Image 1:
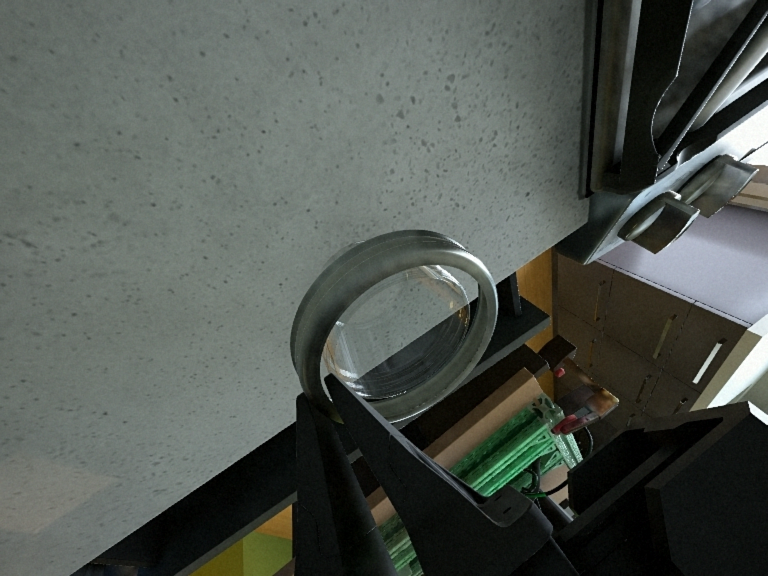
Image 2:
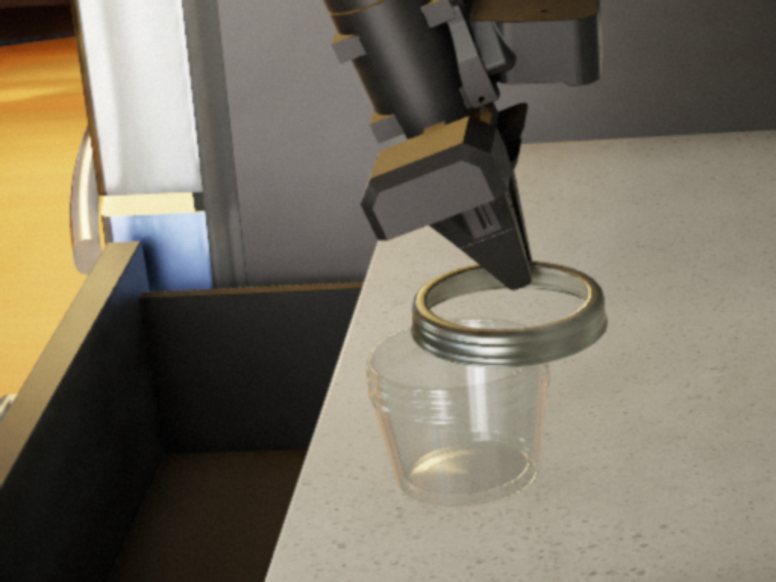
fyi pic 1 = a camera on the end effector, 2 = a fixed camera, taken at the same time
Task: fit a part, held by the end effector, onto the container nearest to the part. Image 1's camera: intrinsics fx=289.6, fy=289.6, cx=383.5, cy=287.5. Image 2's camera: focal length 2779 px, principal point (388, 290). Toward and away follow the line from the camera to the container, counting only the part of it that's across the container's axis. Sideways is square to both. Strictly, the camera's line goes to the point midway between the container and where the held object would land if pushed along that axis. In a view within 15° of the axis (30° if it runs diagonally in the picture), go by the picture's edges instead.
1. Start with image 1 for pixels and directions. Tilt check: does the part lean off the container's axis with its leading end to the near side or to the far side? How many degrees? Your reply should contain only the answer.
Far side, 2°
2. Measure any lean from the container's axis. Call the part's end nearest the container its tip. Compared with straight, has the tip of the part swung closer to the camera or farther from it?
farther
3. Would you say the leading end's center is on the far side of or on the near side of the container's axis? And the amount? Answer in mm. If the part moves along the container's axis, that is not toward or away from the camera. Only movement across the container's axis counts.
Near side, 25.5 mm
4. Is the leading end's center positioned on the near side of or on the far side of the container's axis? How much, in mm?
Near side, 25.5 mm
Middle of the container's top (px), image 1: (406, 343)
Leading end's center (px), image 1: (396, 328)
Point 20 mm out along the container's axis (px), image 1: (425, 370)
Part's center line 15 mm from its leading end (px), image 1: (412, 350)
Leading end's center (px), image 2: (509, 326)
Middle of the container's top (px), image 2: (455, 351)
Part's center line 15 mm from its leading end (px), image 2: (507, 296)
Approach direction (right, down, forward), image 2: [0.10, 0.92, 0.38]
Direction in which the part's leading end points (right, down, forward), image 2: [0.07, 0.92, 0.39]
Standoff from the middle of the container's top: 10.8 mm
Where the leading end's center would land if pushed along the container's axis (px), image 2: (511, 348)
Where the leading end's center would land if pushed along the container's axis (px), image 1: (386, 314)
